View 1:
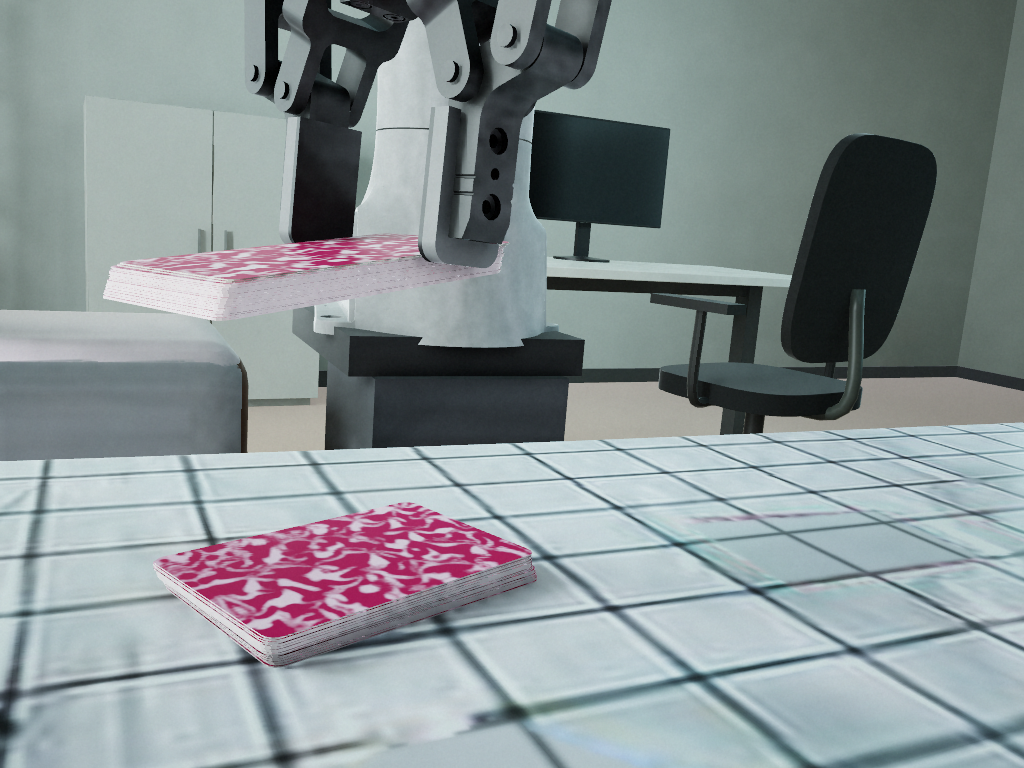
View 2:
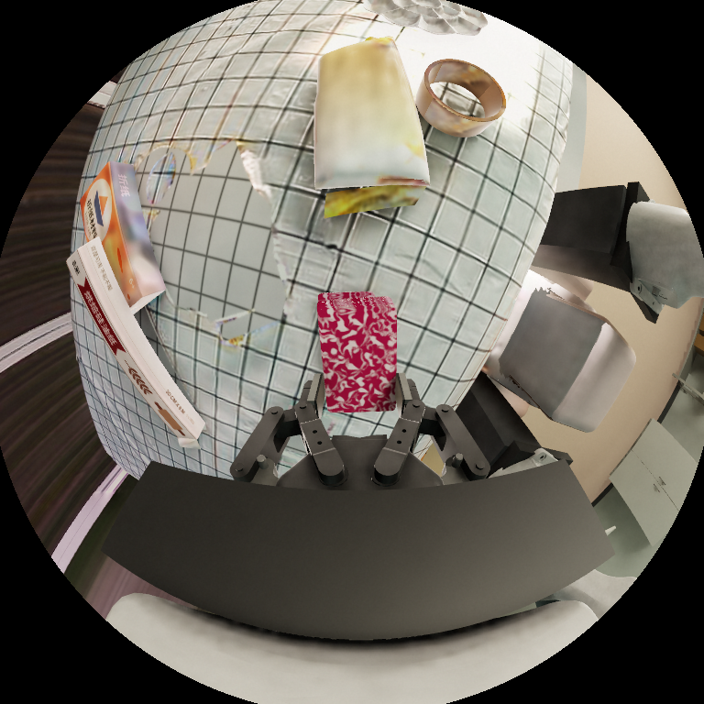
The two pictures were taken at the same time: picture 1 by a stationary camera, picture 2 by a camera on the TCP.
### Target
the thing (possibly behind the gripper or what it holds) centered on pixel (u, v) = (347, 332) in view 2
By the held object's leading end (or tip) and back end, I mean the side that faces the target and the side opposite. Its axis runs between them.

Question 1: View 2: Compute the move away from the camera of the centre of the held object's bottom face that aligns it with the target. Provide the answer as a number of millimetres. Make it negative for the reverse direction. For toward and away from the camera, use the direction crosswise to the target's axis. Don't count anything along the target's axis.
+9
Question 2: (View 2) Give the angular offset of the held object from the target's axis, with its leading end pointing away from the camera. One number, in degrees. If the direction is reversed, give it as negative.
+7.3
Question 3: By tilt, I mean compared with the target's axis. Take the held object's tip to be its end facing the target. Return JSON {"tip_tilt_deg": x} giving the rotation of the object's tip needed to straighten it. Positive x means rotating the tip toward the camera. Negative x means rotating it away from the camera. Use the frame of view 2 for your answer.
{"tip_tilt_deg": 7.3}
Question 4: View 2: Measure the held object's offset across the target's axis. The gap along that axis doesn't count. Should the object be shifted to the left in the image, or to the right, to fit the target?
It should be shifted to the left.
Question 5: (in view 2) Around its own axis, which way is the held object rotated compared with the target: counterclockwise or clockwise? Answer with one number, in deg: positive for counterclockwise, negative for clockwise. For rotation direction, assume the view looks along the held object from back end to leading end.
+1.2
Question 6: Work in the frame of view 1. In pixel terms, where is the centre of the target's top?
(353, 555)
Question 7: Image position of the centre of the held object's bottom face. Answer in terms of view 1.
(313, 283)
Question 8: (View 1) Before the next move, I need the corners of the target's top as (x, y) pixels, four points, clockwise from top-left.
(146, 559), (407, 499), (539, 551), (270, 641)
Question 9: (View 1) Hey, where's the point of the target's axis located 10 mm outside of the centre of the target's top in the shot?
(355, 520)
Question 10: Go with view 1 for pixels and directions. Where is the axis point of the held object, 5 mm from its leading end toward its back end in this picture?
(311, 264)
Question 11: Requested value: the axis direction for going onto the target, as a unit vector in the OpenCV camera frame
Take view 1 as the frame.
[-0.07, 0.98, 0.18]
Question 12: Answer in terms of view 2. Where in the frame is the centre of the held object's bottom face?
(357, 353)
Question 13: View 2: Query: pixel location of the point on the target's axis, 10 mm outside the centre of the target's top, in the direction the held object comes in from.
(346, 335)
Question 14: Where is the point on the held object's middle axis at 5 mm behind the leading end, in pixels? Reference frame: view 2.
(357, 355)
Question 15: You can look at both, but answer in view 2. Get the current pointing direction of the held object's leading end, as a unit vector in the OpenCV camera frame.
[0.03, -0.28, 0.96]
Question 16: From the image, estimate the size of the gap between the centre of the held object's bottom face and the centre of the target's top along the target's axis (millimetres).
73 mm
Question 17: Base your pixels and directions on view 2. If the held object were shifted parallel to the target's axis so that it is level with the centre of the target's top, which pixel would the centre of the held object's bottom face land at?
(358, 325)
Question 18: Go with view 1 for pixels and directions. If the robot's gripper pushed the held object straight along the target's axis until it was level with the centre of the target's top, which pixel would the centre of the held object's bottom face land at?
(304, 547)
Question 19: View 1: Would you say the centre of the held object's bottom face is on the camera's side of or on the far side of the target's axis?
far side
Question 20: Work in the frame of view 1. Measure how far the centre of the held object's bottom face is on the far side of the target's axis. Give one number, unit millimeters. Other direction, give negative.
+6
